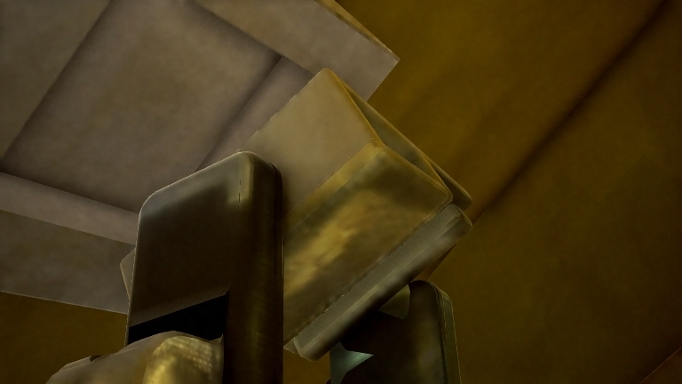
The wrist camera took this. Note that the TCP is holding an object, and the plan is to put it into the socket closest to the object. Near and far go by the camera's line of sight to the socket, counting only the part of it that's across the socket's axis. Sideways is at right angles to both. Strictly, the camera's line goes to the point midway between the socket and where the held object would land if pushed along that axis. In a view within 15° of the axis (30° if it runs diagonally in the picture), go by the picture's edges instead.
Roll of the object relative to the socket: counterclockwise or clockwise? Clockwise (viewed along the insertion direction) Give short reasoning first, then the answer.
Across its leading end, its midline runs from (213,305) to (403,133)
Matched to the socket, that would run from (222,309) to (395,127)
So it's rolled about 6° clockwise
Answer: Clockwise
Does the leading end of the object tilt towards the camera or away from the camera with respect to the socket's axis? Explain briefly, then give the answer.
Leading end at (304,222)
10 mm back along its center line: (327,265)
If it were straight, that would be at (337,263)
The difference has a component of 3.0 px towards the camera
At about 3.6 px/mm, that's 3.0 / 3.6 = 0.8 mm
Its rear end leans asin(0.8 / 10) = 5° that way, so its leading end points away from the camera
Answer: Away
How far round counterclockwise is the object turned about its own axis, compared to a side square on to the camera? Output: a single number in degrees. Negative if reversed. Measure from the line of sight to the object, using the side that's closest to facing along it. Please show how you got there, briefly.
Across its leading end, its midline runs from (213,305) to (403,133)
Square to the camera, that would run from (186,285) to (421,161)
So it's rolled about 21° counterclockwise
Answer: +21
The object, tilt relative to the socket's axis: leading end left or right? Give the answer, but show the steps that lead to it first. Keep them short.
Leading end at (304,222)
10 mm back along its center line: (327,265)
If it were straight, that would be at (337,263)
The difference has a component of 9.2 px left
At about 6.51 px/mm, that's 9.2 / 6.51 = 1.4 mm
Its rear end leans asin(1.4 / 10) = 8° that way, so its leading end points right
Answer: Right
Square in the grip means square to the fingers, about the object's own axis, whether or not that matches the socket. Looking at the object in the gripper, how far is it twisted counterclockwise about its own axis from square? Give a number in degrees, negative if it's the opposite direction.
+1
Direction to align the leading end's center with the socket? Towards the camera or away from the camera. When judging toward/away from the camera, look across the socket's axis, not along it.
Towards
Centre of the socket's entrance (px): (161,134)
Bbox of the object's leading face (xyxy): [116, 63, 465, 340]
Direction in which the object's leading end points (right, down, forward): [-0.38, -0.63, 0.67]
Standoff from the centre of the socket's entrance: 24.3 mm
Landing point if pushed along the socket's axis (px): (238,138)
